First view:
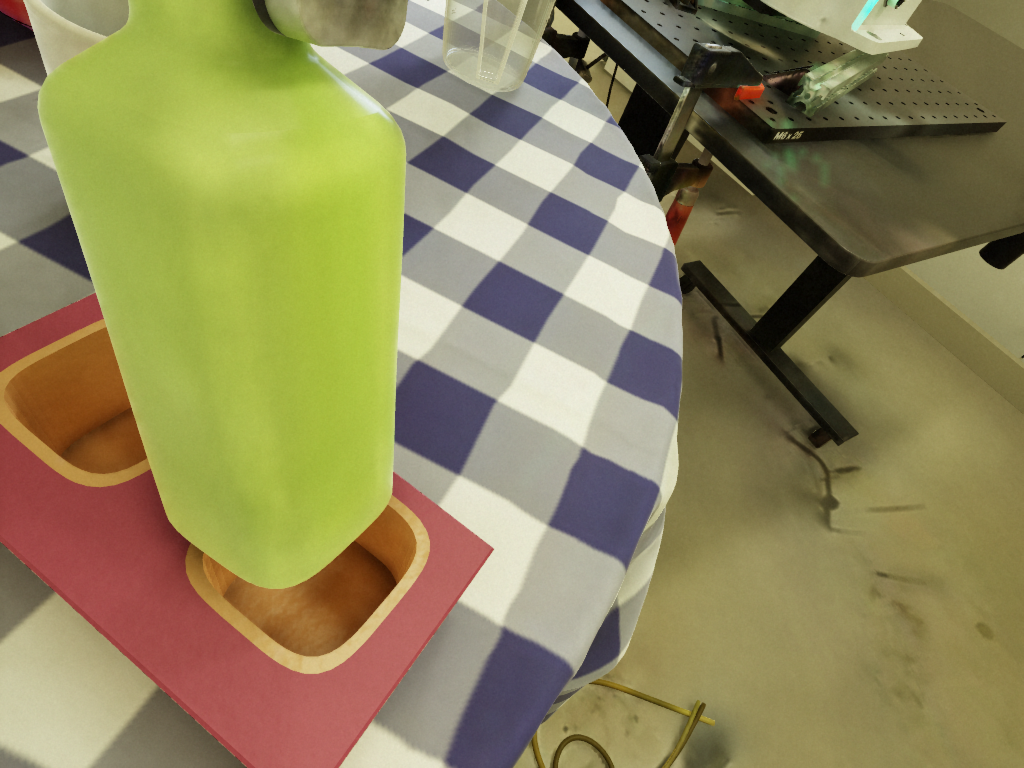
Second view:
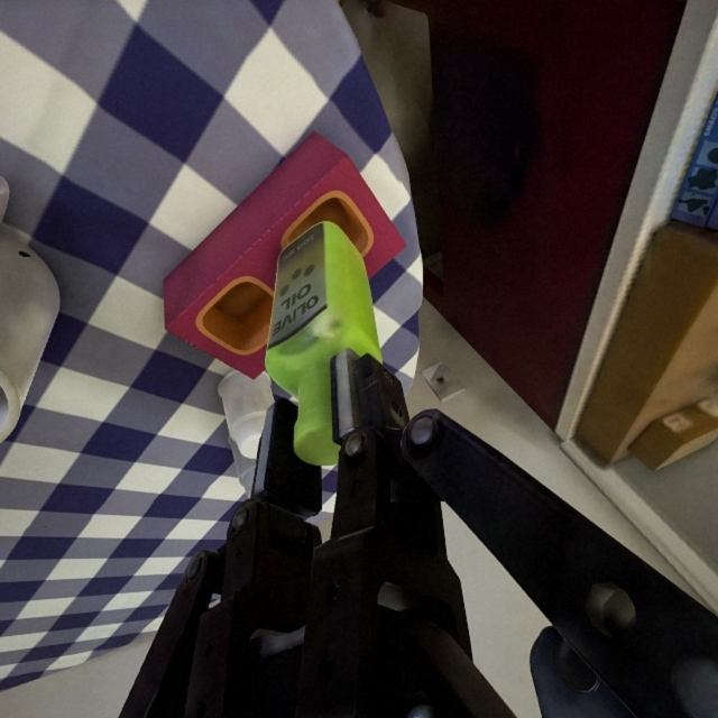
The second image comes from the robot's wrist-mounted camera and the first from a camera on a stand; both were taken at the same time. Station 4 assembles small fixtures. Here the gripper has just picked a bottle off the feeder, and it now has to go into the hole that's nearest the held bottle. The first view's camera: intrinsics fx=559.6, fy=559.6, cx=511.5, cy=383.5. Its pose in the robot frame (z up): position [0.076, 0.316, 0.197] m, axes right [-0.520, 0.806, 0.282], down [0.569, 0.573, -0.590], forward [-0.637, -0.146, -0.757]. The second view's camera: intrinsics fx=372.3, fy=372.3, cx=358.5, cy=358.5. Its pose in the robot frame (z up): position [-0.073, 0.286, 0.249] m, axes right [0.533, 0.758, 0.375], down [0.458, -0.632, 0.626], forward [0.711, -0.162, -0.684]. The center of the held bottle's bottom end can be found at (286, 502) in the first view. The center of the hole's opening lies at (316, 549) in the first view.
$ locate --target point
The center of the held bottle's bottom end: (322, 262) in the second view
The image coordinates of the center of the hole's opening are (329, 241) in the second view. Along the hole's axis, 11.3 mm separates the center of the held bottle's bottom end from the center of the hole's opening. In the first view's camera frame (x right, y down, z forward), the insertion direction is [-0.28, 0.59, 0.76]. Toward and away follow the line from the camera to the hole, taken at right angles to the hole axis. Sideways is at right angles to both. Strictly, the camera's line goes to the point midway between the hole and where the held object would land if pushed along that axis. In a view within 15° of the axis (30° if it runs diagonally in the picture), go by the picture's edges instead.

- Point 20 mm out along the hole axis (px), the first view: (317, 514)
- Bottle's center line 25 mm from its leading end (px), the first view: (276, 422)
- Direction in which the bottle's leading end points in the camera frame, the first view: [-0.17, 0.78, 0.61]
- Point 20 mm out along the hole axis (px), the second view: (341, 257)
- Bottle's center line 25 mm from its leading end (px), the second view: (324, 286)
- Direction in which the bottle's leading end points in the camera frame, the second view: [-0.12, -0.68, 0.72]
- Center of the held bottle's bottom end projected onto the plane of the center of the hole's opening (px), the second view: (315, 253)
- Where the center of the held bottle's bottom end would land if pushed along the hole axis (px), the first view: (287, 521)

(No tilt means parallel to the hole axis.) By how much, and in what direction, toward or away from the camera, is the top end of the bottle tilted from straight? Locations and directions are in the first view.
15° away from the camera

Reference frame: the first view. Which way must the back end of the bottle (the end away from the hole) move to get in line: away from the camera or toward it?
Toward it

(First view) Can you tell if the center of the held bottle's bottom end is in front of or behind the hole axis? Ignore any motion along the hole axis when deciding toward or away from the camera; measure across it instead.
Behind

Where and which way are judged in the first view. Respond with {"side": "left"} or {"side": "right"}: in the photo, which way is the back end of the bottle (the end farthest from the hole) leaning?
{"side": "left"}

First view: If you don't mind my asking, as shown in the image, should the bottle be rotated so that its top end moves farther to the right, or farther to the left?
Its top end should move 3° farther to the right.

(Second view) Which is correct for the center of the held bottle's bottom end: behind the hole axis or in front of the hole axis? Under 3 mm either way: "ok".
ok
